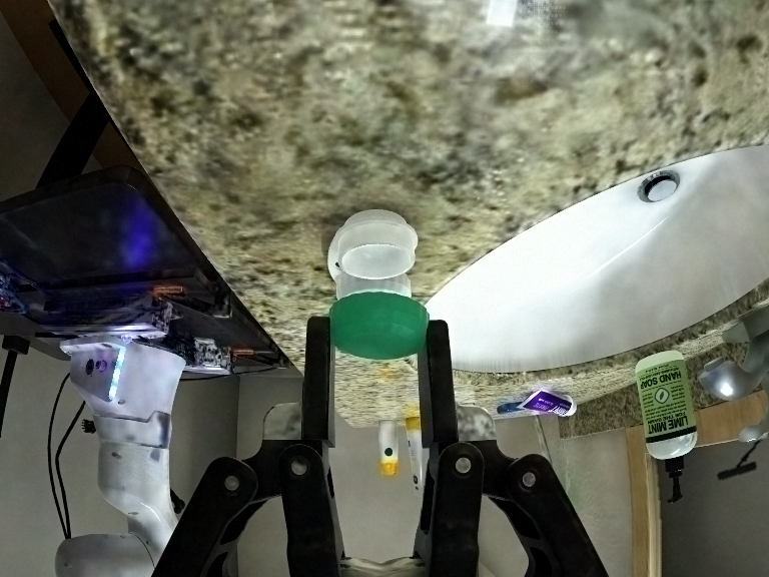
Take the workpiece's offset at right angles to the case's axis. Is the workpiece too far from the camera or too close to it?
Too close to the camera, by 4 mm.
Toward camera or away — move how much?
4 mm away from the camera.
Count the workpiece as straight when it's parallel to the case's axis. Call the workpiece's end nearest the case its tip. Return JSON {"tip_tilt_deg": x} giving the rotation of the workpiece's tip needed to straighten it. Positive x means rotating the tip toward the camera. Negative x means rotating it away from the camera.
{"tip_tilt_deg": 6}
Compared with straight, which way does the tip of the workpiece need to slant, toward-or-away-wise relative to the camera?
Toward the camera
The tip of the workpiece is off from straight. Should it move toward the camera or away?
toward
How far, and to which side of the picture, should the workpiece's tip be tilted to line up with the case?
4° to the left
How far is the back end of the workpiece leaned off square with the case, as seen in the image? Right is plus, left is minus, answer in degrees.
-4°
